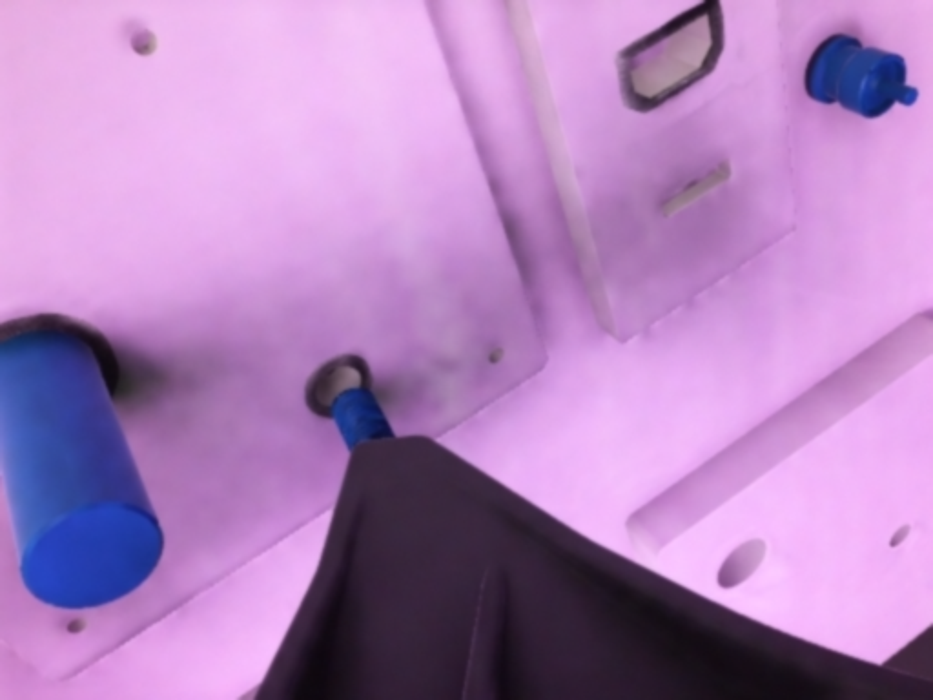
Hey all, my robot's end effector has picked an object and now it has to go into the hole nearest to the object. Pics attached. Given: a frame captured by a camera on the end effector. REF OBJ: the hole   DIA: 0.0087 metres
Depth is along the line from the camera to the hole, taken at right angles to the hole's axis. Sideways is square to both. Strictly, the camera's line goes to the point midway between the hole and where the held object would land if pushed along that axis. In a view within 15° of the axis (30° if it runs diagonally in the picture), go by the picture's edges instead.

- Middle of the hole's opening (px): (339, 387)
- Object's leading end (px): (352, 404)
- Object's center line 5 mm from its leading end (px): (361, 421)
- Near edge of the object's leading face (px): (342, 389)
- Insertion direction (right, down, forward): [-0.48, -0.49, 0.73]
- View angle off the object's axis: 40.3 deg
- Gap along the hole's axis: 3.3 mm
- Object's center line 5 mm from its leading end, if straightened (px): (363, 419)
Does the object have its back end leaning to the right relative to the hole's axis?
No
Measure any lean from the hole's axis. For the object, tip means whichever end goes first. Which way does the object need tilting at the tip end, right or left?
Left
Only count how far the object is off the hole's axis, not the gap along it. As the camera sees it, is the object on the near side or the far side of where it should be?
the far side
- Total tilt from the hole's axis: 6.2 deg
